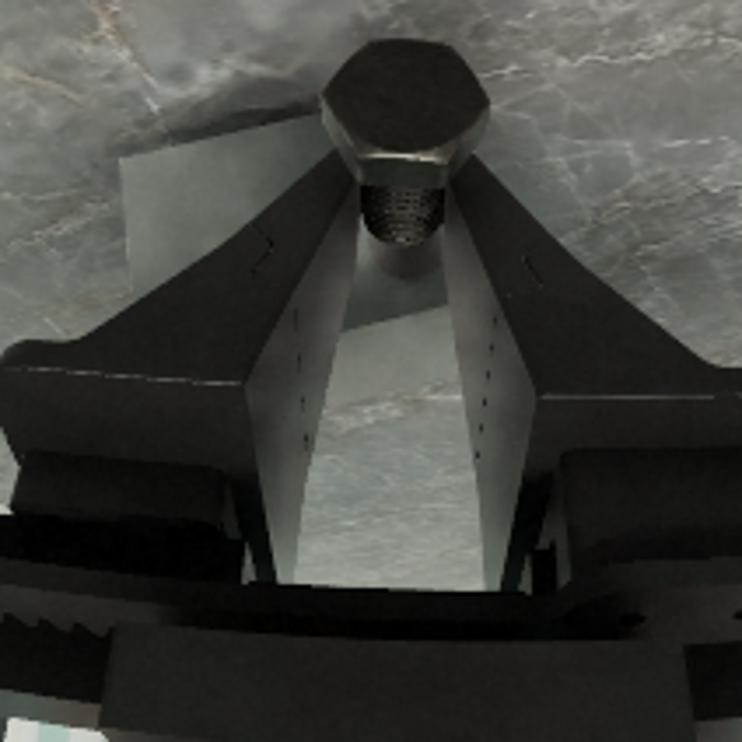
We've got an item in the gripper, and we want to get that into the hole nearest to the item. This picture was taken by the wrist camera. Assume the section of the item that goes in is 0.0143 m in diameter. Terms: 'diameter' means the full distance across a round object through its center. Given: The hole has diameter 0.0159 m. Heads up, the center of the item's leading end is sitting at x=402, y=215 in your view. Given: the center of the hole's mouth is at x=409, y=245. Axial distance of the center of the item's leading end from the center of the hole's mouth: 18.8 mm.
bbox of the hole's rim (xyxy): [367, 212, 450, 279]
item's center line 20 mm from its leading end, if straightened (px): x=393, y=136
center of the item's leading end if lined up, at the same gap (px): x=402, y=180
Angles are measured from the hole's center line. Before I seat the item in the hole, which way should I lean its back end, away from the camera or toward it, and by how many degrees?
Away from the camera, by 8 degrees.
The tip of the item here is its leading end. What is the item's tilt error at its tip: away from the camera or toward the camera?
The tip is off by 8° away from the camera.
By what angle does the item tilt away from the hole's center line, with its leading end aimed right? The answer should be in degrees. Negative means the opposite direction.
-4
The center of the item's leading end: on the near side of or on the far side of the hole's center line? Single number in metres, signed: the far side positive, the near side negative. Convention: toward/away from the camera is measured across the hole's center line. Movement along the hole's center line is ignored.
-0.008
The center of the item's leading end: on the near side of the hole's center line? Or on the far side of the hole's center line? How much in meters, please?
near side, 0.008 m
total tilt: 9 deg
